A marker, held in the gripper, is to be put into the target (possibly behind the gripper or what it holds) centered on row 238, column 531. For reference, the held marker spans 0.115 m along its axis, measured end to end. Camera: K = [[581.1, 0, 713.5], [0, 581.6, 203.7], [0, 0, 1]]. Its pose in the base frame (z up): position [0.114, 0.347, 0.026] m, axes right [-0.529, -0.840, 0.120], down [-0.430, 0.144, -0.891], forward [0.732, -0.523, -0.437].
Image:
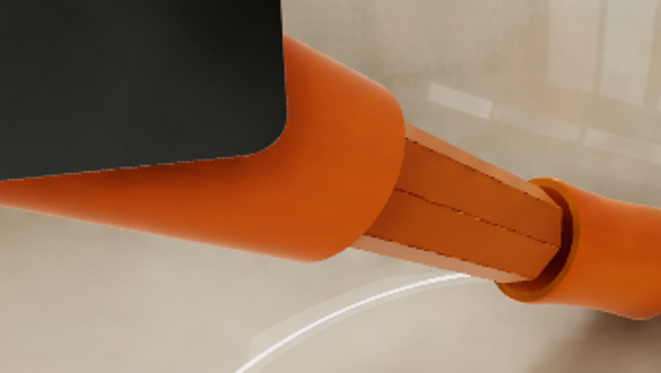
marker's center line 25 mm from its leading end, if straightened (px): [327, 193]
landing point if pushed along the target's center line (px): [531, 237]
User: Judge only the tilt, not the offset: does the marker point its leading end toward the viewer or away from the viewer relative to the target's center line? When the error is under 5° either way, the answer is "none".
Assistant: away
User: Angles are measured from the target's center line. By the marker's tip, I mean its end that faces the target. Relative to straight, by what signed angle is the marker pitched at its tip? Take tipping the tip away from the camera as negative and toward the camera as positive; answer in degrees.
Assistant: -6°
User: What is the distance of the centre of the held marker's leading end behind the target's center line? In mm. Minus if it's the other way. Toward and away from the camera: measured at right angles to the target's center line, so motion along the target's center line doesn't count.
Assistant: 0
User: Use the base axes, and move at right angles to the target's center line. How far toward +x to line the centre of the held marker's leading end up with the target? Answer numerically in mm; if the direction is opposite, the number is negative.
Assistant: 0
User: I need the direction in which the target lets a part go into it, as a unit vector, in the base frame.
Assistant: [0.29, -0.81, -0.50]
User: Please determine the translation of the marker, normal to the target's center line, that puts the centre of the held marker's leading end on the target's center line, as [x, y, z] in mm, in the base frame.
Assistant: [-0.1, 0.1, -0.2]
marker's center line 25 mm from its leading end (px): [351, 174]
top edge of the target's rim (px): [544, 185]
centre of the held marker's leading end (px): [521, 234]
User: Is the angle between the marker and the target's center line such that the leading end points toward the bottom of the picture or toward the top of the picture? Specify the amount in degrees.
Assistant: down, 5°
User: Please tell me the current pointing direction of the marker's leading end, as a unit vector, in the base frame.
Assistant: [0.34, -0.73, -0.60]
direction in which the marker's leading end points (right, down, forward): [0.36, 0.28, 0.89]
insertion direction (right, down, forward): [0.47, 0.21, 0.86]
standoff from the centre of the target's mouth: 2 mm
